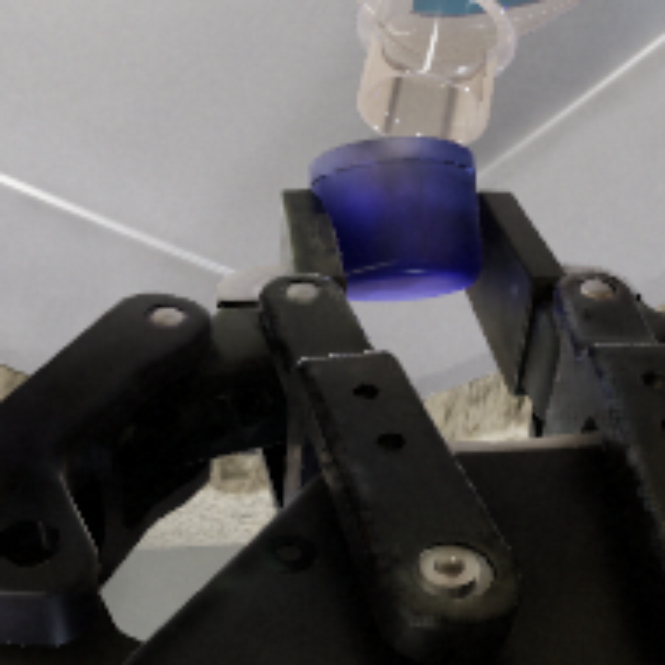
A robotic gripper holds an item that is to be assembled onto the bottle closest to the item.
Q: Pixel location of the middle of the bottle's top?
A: [422, 111]

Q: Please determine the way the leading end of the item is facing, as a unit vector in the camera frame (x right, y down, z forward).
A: [-0.01, -0.95, 0.31]

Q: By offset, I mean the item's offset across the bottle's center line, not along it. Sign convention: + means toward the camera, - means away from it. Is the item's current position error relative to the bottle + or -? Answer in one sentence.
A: The error is -.

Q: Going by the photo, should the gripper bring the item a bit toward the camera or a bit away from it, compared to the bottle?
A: A bit toward the camera, 1.9 mm.

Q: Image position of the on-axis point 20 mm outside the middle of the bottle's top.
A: [404, 202]

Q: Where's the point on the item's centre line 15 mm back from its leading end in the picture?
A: [397, 243]

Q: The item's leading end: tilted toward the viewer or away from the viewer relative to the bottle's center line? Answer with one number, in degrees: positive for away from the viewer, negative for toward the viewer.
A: -14

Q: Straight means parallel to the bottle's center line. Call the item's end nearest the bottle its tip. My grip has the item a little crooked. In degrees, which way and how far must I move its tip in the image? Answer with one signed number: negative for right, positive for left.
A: -15°

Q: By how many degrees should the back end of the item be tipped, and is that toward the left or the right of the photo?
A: 15°, toward the left.

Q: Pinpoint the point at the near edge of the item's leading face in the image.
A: [402, 135]

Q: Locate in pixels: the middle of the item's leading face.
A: [391, 164]

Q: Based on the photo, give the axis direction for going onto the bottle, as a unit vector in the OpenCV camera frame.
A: [0.28, -0.83, 0.48]

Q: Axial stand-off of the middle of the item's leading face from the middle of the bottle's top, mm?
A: 11.5 mm

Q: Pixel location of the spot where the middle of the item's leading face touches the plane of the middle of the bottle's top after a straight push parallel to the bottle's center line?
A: [401, 113]
